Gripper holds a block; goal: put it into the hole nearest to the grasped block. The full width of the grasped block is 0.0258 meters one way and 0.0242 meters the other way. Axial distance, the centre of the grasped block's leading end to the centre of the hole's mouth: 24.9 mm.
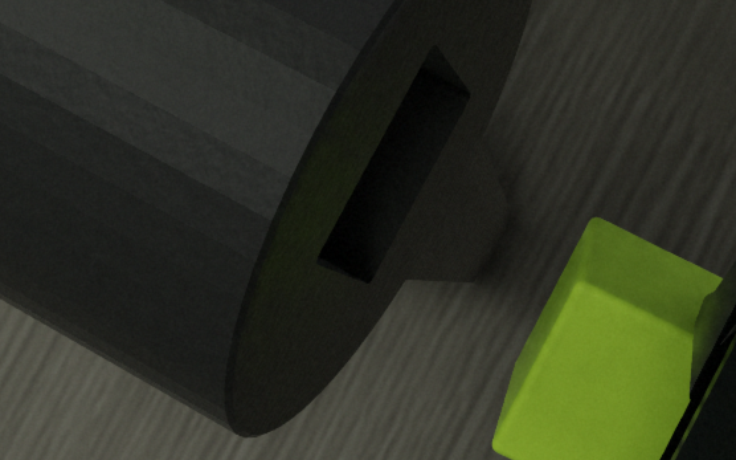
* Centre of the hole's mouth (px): (399, 172)
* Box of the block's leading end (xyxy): [487, 212, 593, 451]
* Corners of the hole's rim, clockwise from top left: (434, 41), (471, 95), (369, 284), (314, 263)
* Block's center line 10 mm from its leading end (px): (615, 362)
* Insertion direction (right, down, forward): [-0.87, -0.46, 0.17]
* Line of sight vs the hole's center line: 76°
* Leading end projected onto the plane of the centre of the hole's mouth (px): (369, 233)
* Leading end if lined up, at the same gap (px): (574, 264)
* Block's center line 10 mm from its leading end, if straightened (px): (614, 365)
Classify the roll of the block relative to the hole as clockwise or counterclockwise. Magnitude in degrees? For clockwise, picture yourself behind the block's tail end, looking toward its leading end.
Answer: Counterclockwise, 22°
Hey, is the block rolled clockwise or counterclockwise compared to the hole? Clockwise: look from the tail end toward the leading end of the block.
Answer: Counterclockwise
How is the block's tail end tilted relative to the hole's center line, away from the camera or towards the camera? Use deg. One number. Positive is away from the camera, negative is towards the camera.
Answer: 11
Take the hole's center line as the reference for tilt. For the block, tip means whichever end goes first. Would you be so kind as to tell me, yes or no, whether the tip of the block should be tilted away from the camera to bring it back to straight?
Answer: Yes
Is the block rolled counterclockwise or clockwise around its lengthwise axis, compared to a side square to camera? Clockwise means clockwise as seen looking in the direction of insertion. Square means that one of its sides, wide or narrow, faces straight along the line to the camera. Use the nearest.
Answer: Counterclockwise
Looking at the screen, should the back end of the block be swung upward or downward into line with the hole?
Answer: downward
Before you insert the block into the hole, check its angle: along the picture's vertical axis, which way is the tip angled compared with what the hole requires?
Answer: Down
